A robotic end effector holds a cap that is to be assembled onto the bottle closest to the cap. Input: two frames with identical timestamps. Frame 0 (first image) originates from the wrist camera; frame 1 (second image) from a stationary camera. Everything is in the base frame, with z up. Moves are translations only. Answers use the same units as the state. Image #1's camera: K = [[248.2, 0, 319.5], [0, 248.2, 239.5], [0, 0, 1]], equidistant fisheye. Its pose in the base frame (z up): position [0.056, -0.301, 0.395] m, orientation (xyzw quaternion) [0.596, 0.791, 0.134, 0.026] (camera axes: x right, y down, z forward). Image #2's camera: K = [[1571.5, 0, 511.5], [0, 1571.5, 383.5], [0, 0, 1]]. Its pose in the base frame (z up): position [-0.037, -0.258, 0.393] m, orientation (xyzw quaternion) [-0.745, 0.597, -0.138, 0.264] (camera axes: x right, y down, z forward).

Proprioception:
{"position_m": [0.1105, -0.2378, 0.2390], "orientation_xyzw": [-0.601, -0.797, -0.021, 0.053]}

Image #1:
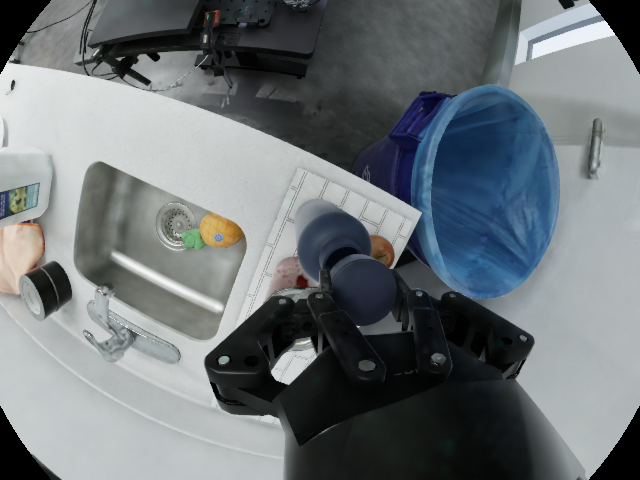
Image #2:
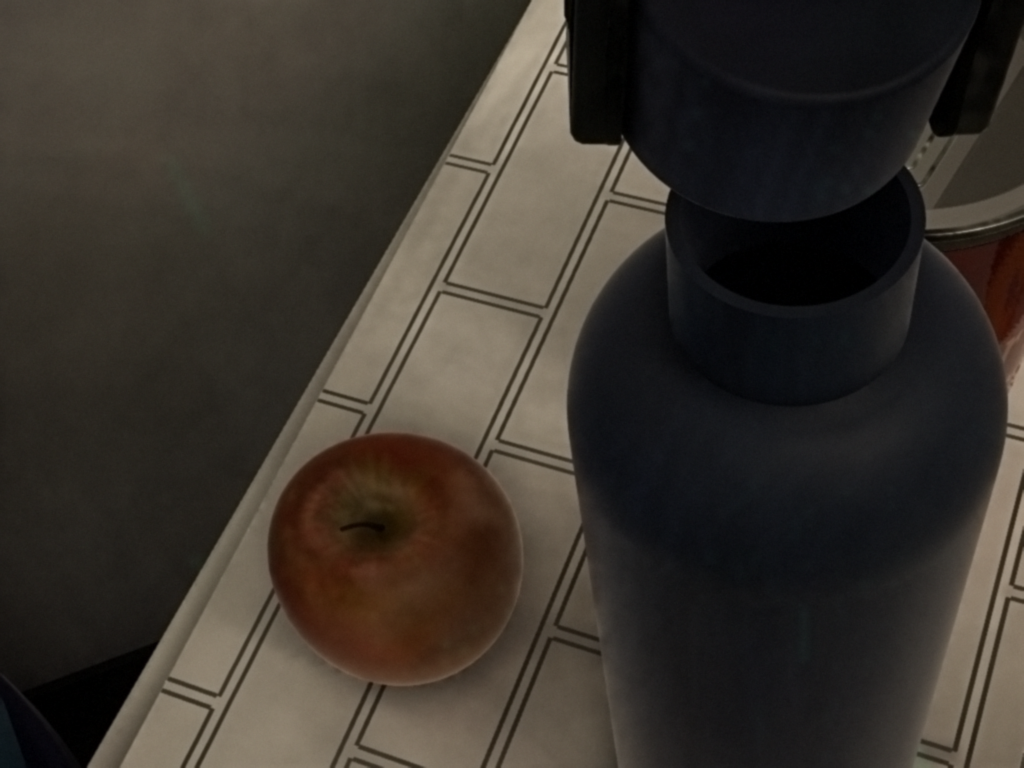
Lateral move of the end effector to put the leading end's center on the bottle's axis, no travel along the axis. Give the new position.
[0.1068, -0.2429, 0.2390]
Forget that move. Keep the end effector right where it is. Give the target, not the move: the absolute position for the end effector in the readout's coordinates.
[0.1105, -0.2378, 0.2390]
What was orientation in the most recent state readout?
[-0.601, -0.797, -0.021, 0.053]
